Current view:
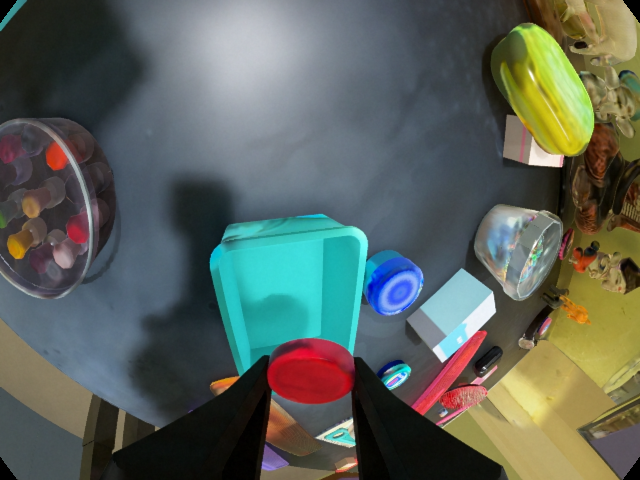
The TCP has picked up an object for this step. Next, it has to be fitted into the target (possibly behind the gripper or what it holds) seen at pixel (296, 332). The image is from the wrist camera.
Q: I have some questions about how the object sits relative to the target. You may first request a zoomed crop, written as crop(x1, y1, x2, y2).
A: crop(80, 100, 460, 480)
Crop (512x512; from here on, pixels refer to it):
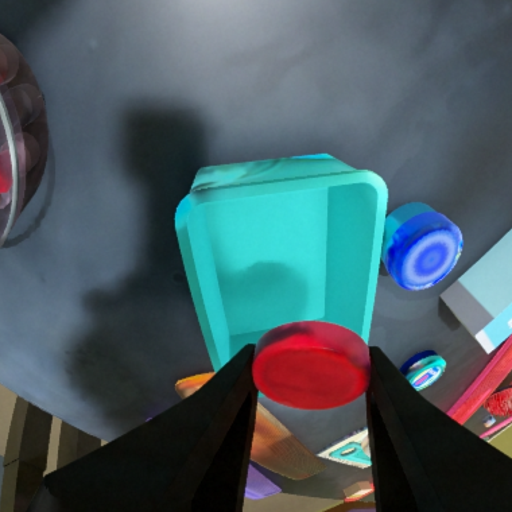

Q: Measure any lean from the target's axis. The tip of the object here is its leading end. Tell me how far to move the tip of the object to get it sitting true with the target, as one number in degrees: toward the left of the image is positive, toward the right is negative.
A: 18°

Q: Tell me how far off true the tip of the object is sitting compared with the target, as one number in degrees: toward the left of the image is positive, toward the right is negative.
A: -18°

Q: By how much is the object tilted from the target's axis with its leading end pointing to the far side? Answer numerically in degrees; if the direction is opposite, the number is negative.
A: 4

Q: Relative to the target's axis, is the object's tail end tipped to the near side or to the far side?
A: Near side

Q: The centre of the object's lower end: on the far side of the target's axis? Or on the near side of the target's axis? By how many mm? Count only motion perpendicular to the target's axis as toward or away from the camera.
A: 6.3 mm to the near side

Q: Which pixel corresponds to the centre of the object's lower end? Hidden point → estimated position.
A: (312, 357)

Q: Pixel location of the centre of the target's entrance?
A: (291, 313)

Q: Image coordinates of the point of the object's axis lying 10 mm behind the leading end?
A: (311, 383)

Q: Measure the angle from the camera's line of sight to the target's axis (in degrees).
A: 47

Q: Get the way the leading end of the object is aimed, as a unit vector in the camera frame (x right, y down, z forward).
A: [0.00, -0.44, 0.90]

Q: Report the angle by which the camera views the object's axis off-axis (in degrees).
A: 53

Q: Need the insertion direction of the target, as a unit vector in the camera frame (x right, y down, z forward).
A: [-0.32, -0.42, 0.85]

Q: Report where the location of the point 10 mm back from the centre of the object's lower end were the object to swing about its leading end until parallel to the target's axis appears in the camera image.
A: (322, 382)

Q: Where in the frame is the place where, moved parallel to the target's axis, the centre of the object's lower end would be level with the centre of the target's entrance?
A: (289, 301)
